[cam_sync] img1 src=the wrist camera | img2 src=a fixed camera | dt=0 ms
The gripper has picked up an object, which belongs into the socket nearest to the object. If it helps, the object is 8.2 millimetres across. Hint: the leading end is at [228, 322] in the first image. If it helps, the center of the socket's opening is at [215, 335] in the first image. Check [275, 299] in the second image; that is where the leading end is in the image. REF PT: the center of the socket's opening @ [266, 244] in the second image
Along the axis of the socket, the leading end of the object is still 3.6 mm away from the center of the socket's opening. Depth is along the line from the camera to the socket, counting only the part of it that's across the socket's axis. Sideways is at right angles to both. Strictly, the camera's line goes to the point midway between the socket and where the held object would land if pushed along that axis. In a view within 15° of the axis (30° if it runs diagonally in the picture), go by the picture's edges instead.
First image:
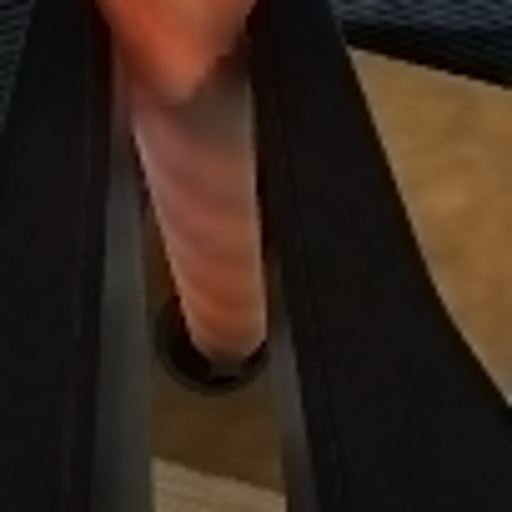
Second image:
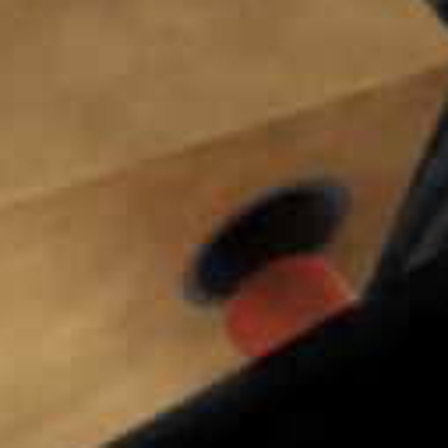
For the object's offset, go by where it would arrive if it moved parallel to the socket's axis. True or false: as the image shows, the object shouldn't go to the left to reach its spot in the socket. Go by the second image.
True
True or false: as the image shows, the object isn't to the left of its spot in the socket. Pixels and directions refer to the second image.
False
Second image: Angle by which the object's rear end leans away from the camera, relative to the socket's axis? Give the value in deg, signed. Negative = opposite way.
-8
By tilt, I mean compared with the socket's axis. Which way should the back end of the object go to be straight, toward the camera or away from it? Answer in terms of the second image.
Away from the camera, by 8°.
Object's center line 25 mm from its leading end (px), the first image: [222, 285]
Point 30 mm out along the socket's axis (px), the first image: [202, 250]
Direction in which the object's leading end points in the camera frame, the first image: [-0.04, 0.29, 0.96]
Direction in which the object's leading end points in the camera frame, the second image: [-0.38, -0.65, 0.66]
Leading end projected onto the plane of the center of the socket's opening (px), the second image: [246, 257]
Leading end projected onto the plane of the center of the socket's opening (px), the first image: [229, 331]
